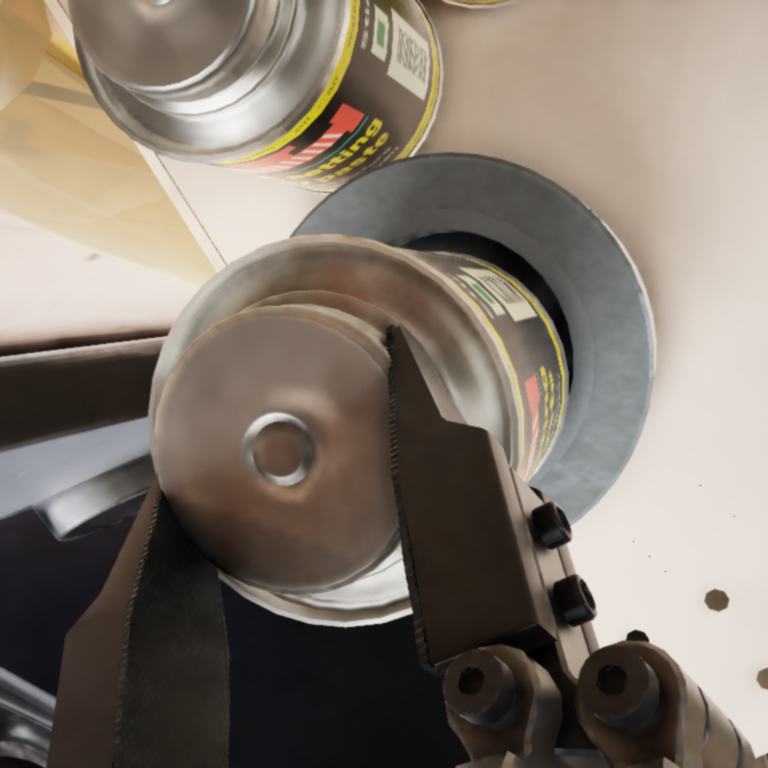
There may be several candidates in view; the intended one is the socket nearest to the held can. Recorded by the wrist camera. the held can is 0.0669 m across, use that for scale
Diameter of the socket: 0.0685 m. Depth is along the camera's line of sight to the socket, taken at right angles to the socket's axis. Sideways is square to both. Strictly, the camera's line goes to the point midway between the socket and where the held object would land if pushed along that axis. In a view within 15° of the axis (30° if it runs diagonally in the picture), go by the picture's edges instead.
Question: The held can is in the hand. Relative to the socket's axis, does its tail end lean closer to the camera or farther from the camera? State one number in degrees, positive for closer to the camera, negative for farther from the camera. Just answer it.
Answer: 1

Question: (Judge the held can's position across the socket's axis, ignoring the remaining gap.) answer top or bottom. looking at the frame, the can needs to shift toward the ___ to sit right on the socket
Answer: top

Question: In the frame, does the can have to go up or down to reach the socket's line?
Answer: It has to go up in the frame.
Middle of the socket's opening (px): (439, 362)
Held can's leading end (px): (435, 384)
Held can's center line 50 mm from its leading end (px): (376, 410)
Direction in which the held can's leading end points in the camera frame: [0.29, -0.11, 0.95]
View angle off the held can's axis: 15 deg
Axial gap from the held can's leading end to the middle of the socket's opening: 6 mm
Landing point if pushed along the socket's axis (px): (441, 381)
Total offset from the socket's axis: 5 mm
